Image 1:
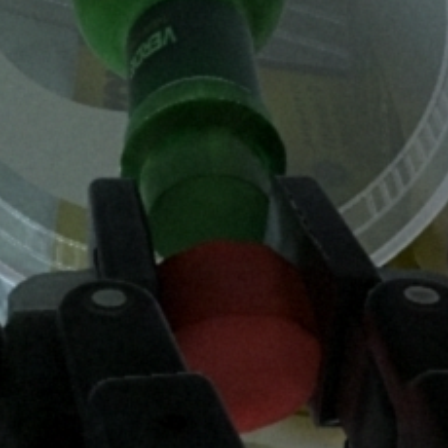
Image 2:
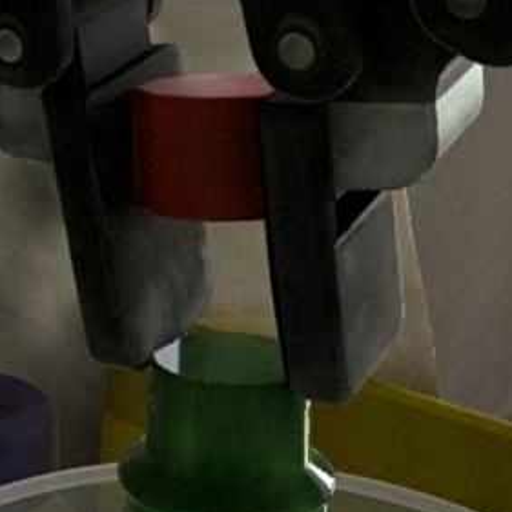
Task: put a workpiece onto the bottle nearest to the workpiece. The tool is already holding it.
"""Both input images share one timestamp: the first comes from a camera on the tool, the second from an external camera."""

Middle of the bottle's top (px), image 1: (210, 226)
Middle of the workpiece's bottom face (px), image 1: (218, 302)
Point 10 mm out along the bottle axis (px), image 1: (214, 268)
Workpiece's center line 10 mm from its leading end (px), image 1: (230, 352)
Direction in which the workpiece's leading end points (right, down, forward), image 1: [-0.03, -0.59, 0.81]
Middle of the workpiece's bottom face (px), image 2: (233, 200)
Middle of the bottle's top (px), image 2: (231, 356)
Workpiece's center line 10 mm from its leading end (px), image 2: (231, 119)
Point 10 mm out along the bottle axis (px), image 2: (235, 280)
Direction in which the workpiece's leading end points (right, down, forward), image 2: [0.03, 0.98, 0.19]
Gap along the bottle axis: 21.0 mm
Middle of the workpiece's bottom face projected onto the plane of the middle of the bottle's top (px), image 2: (224, 364)
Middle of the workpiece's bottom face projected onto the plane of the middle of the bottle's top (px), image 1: (208, 211)

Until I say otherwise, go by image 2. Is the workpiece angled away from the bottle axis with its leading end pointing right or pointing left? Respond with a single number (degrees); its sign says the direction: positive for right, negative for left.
5

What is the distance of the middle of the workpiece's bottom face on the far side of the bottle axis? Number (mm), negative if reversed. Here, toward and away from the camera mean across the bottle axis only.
-3.0
